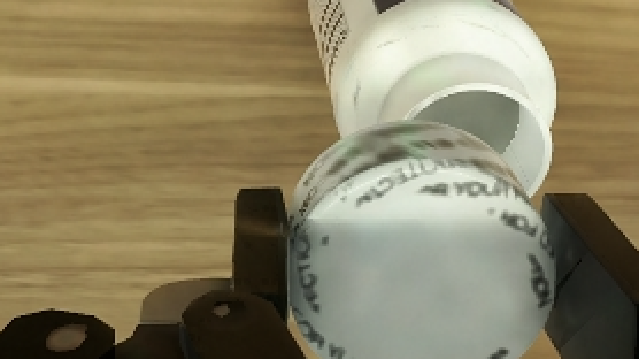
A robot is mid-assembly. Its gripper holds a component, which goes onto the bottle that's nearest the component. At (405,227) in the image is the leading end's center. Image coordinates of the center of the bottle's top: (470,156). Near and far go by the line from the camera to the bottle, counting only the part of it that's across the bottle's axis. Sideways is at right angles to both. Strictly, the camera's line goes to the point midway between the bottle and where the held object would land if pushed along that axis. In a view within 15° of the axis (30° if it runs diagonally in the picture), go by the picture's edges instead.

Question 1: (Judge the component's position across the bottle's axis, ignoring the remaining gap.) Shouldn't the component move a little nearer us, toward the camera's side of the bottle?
No
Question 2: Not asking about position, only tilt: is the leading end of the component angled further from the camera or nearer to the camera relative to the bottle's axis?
Further
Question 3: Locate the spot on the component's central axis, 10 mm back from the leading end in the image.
(416,260)
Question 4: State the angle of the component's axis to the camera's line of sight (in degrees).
30°
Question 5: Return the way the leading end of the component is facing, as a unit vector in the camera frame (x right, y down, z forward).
[0.01, -0.25, 0.97]
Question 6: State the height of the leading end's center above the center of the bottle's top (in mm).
27.8 mm
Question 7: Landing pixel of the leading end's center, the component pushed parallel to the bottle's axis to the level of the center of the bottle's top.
(378,139)
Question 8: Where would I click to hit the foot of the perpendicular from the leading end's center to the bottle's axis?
(511,246)
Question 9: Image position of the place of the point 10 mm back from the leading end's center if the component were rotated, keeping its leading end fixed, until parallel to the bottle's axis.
(417,266)
